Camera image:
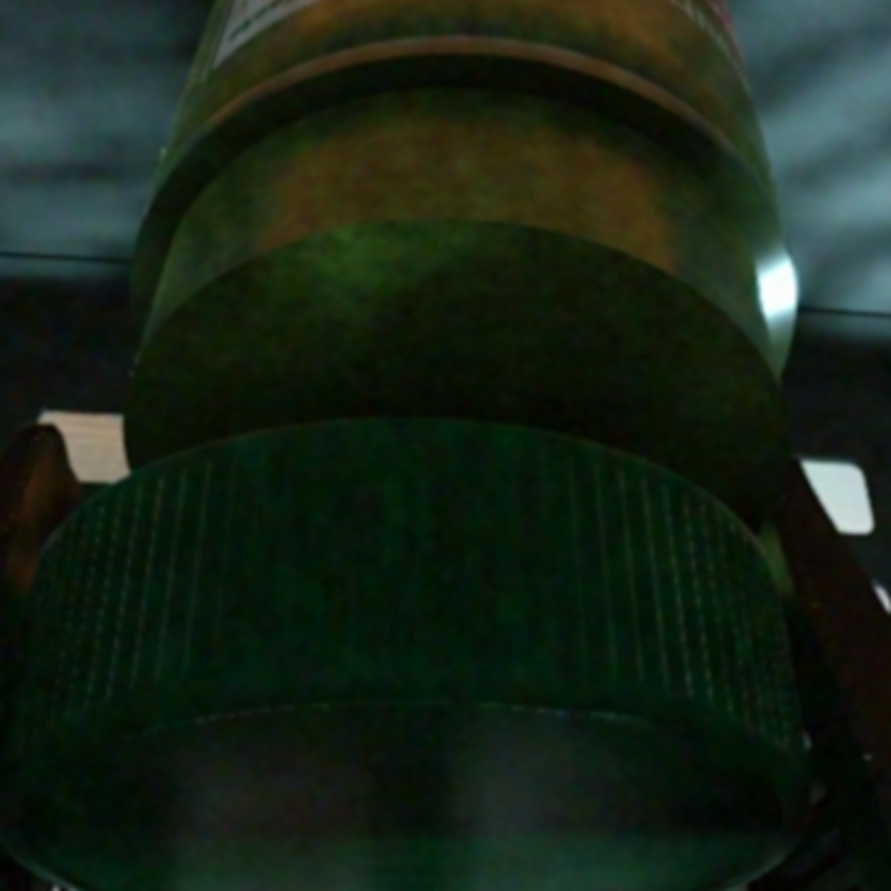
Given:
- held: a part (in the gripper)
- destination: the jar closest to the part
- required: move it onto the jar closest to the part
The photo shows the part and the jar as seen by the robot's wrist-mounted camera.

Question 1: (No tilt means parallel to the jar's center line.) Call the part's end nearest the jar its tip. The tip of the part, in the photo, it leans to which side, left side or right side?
left
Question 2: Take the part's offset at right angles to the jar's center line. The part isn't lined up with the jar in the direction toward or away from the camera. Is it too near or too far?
Too far
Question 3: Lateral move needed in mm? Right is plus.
4 mm
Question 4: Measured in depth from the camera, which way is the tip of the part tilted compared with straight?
Toward the camera
